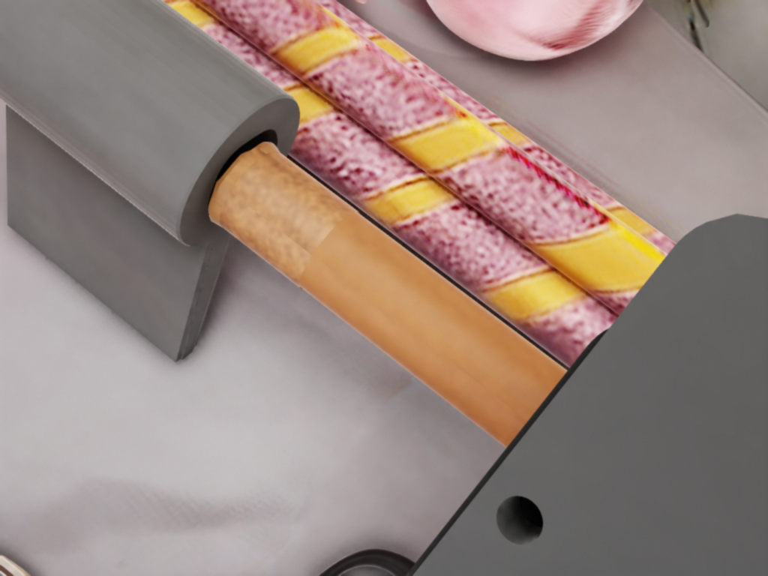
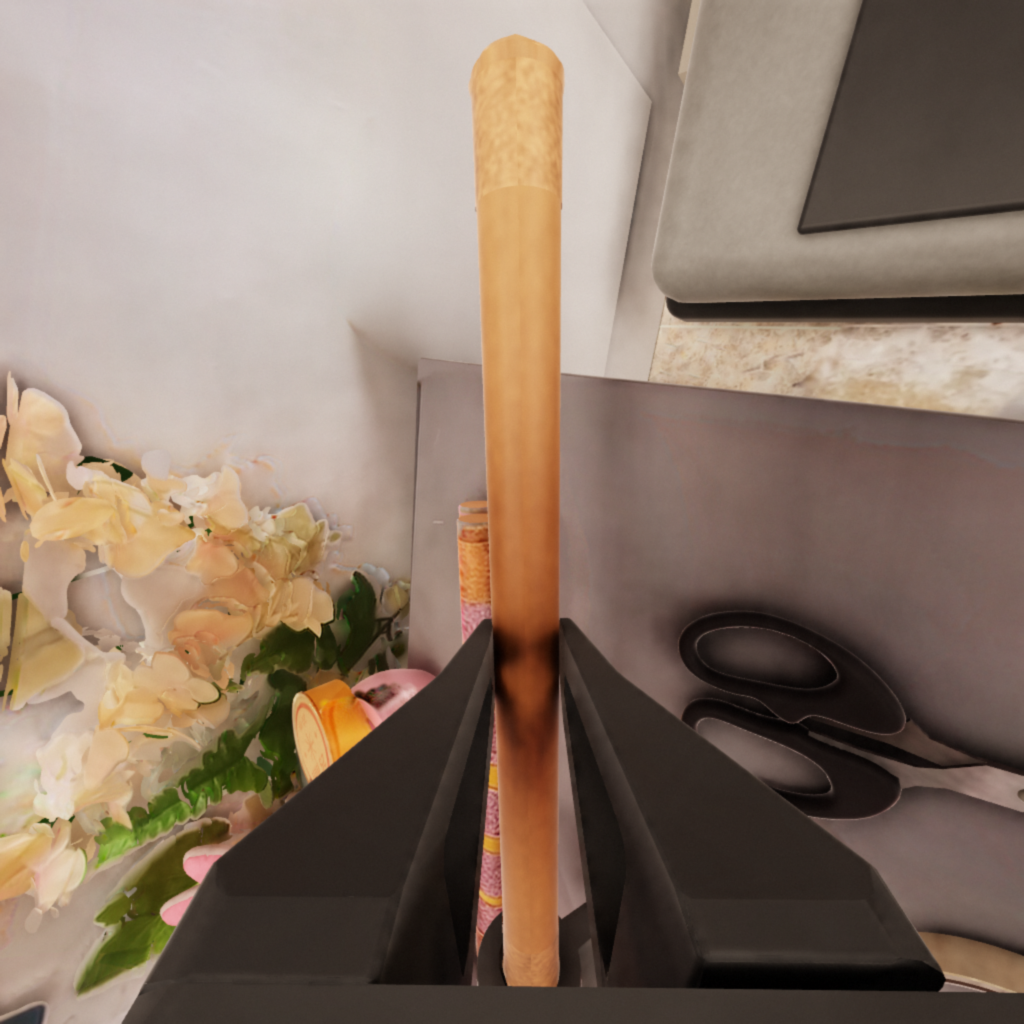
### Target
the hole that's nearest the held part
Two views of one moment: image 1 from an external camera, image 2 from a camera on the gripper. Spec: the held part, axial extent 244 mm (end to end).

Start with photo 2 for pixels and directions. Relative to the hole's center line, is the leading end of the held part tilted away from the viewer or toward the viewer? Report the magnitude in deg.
1 deg away
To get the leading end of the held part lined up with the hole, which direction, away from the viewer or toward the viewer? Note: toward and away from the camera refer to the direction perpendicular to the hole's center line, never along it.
away
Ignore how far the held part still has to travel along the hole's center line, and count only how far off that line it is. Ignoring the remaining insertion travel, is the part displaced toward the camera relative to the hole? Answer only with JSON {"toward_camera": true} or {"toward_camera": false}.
{"toward_camera": true}
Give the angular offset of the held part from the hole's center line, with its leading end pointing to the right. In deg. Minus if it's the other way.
0
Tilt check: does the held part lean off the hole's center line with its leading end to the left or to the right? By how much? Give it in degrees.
0 deg
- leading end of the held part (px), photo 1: (237, 179)
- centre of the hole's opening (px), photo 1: (242, 173)
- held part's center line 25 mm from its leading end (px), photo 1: (339, 257)
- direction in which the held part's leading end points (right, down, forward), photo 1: [-0.78, -0.60, 0.17]
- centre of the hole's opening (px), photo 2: (528, 962)
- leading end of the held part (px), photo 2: (531, 969)
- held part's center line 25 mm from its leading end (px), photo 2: (530, 913)
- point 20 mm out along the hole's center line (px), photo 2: (528, 917)
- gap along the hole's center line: 0.6 mm
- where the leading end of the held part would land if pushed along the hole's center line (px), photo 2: (531, 970)
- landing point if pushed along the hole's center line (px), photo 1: (235, 177)
